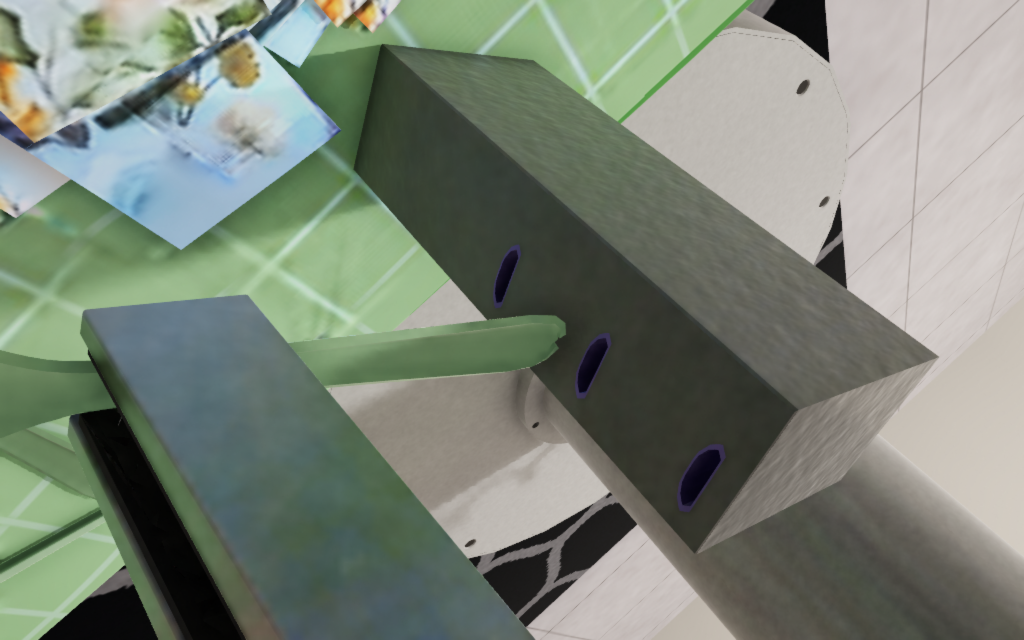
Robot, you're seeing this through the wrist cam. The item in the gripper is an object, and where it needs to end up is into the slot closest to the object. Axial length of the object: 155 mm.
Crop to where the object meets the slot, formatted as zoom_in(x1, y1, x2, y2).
zoom_in(290, 100, 670, 480)
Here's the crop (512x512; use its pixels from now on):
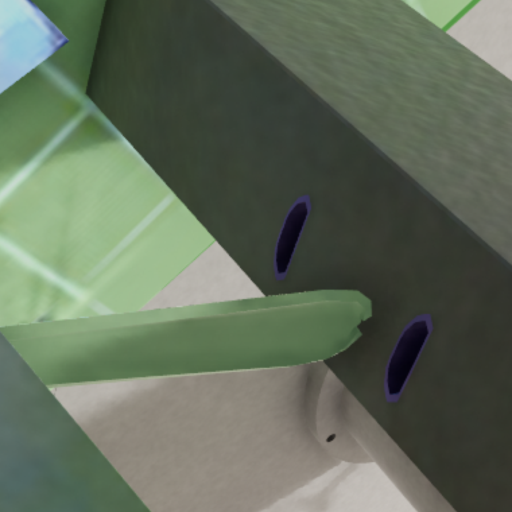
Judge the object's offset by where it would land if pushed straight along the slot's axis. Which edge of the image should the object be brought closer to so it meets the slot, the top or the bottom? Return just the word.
bottom
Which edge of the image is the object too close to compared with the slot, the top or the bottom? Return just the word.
top
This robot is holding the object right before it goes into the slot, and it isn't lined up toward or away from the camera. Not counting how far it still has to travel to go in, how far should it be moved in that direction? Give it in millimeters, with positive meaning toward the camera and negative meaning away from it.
-1.5 mm
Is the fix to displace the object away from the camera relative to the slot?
Yes
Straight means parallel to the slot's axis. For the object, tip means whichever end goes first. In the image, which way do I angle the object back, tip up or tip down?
Tip up
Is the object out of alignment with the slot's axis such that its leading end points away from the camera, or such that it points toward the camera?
away
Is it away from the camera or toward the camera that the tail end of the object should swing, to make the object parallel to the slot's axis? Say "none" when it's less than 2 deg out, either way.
away
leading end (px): (362, 320)
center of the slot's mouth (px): (404, 356)
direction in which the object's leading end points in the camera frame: [0.75, -0.06, 0.66]
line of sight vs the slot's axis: 46 deg
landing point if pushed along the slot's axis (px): (401, 313)
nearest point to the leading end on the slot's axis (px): (365, 365)
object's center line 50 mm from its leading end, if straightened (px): (83, 375)
